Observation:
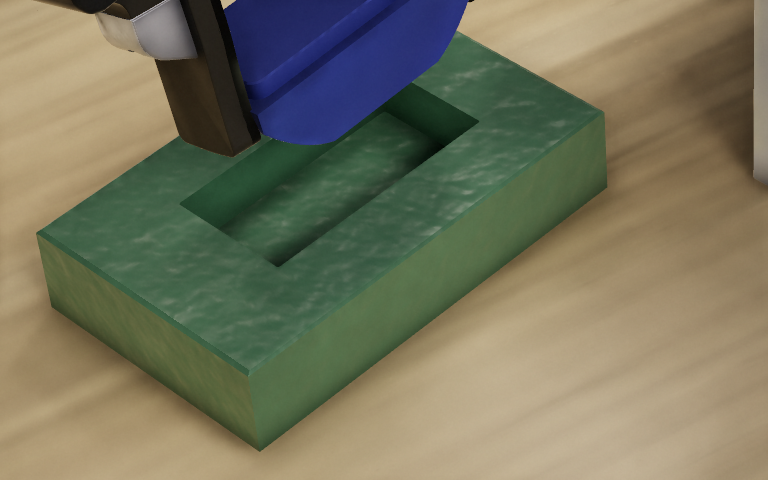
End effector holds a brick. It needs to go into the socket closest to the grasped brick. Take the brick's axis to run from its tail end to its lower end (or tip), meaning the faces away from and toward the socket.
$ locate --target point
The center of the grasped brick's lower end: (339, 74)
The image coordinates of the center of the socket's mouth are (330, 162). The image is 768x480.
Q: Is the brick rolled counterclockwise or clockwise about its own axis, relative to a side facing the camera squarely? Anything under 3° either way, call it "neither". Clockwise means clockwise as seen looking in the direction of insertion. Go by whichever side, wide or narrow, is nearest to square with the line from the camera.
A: counterclockwise
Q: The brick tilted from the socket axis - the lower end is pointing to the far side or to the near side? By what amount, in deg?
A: 0.7° to the near side
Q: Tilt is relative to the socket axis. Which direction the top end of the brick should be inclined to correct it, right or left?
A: It should be inclined to the right.
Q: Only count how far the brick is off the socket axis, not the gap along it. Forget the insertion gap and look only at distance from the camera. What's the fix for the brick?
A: Move it away from the camera.
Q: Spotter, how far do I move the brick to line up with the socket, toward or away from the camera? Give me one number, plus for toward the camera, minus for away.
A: -0.6 mm
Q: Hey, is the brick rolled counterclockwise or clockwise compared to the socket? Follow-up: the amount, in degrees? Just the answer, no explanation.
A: 2.8° clockwise
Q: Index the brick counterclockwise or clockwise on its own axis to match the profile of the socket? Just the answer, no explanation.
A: counterclockwise
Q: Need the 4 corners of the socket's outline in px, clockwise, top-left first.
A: (178, 203), (379, 63), (480, 121), (277, 267)
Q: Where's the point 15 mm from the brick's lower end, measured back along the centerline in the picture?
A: (323, 23)
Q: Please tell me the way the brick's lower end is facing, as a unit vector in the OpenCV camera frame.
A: [0.22, 0.72, 0.66]
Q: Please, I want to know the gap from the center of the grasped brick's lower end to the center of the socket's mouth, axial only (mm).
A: 25.7
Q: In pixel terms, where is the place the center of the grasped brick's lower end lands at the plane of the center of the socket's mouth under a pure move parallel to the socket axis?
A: (349, 161)
